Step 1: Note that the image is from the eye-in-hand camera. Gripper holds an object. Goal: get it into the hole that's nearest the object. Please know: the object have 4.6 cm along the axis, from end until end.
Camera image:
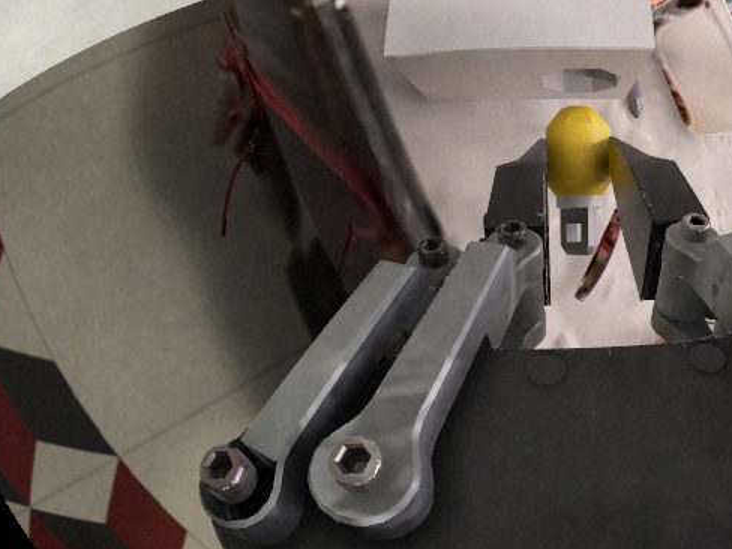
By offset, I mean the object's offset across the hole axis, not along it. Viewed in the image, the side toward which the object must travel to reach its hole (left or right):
Right
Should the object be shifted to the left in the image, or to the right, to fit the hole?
It should be shifted to the right.
